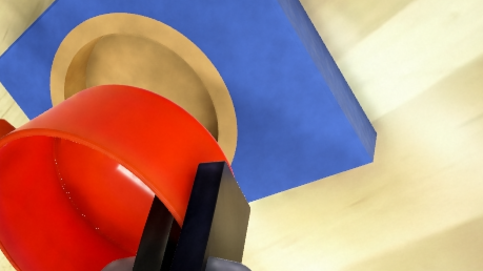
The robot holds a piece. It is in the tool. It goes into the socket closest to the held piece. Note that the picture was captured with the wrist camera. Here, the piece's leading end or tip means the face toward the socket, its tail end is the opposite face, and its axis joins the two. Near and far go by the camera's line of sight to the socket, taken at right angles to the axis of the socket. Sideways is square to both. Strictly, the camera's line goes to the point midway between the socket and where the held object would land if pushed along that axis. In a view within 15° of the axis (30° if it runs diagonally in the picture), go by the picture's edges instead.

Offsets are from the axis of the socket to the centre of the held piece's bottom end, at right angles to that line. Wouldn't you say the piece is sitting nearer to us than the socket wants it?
Yes
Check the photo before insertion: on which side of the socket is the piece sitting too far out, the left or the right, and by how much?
The right, 16.7 mm
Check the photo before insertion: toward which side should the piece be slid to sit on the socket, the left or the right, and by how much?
The left, 16.7 mm
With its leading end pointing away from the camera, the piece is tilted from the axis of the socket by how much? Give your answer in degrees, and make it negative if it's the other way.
1
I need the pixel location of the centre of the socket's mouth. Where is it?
(136, 118)
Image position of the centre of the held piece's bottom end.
(139, 179)
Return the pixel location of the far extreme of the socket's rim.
(97, 162)
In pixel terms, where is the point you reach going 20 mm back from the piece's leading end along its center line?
(109, 214)
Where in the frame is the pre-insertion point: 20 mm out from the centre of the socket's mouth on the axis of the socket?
(111, 141)
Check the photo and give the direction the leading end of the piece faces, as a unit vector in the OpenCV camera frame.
[0.43, -0.49, 0.76]
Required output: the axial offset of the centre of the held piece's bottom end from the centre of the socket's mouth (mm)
37.4
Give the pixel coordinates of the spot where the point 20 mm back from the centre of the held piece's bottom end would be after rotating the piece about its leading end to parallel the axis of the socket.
(108, 215)
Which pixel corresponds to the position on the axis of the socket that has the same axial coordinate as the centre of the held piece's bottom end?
(86, 165)
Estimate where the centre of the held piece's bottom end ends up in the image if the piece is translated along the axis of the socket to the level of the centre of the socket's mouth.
(183, 128)
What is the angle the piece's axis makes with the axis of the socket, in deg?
1
